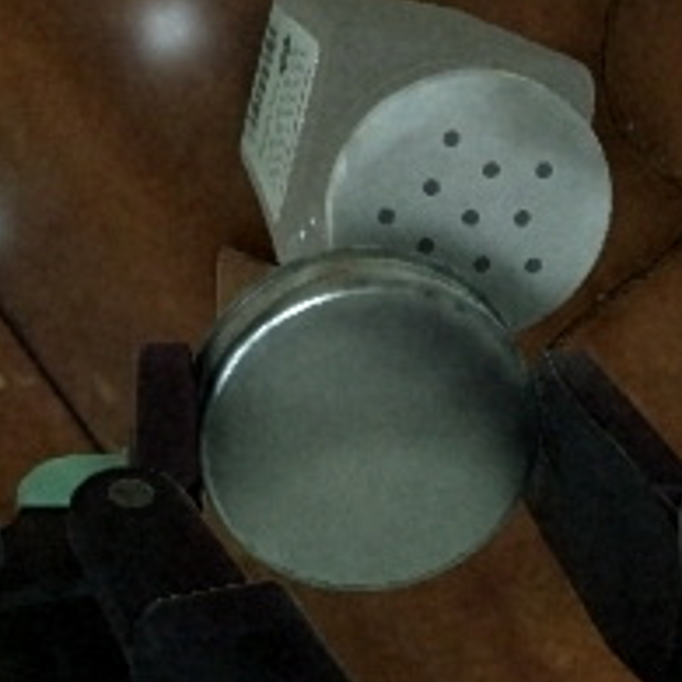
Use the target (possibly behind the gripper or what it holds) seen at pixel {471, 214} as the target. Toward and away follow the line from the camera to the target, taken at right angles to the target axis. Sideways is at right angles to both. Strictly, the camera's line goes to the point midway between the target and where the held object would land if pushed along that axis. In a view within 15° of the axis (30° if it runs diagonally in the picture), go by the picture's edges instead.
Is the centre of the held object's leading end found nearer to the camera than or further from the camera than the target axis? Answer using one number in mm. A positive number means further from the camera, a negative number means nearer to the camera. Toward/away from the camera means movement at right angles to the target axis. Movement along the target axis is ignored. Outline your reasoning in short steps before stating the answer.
Leading end at (355, 405), target at (471, 214)
Gap along the axis ≈ 14.6 mm
Pushed straight on, it lands at (339, 363)
Its miss has a component of 64.4 px further from the camera
Scale that way ≈ 6.67 px/mm
Offset = 64.4 / 6.67 = 9.7 mm
So: 9.7
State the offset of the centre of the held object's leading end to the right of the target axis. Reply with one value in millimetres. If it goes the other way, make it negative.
-26.4
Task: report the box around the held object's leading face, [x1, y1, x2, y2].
[186, 244, 524, 553]
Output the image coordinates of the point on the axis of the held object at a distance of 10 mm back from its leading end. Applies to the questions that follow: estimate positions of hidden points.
(367, 440)
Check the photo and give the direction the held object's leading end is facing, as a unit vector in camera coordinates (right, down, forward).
[-0.01, -0.31, 0.95]
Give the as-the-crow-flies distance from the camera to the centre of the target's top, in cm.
17.9 cm
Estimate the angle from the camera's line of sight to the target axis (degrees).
21
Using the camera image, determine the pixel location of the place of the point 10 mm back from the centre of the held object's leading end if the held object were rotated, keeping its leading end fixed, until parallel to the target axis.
(367, 438)
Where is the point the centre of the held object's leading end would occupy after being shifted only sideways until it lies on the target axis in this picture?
(499, 244)
